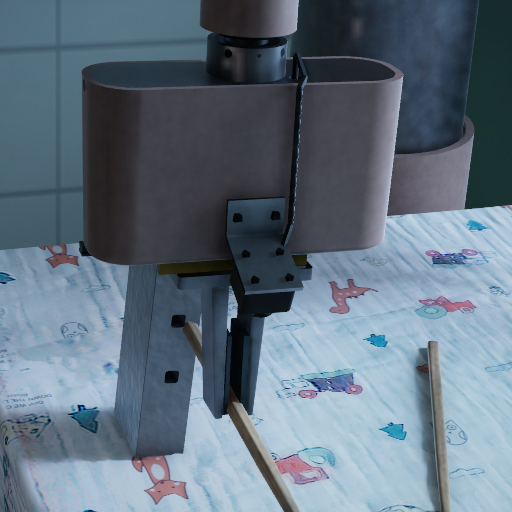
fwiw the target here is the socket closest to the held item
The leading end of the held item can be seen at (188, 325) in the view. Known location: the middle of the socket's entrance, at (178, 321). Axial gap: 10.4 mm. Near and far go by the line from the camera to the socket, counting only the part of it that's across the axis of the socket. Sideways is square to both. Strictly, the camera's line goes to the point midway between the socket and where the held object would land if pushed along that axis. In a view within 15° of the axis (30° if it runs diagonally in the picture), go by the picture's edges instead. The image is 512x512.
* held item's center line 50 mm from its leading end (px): (214, 372)
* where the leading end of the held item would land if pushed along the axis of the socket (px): (183, 316)
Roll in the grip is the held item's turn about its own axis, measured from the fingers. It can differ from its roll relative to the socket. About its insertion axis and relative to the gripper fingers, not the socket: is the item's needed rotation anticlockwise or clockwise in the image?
anticlockwise
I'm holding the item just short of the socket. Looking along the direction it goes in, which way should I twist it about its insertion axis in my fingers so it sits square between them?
Counterclockwise
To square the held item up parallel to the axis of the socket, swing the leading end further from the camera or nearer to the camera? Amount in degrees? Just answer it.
nearer, 0.7 degrees
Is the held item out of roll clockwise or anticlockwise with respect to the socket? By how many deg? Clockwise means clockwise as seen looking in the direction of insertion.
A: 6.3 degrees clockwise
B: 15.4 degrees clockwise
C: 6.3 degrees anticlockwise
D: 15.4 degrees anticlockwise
B
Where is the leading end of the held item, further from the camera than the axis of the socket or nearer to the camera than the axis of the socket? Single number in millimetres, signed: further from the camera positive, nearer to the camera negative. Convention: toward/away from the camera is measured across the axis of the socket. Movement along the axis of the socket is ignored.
-0.8
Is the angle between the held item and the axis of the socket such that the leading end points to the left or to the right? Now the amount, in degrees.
right, 1.1 degrees
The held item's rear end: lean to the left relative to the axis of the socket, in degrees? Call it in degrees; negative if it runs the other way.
1.1
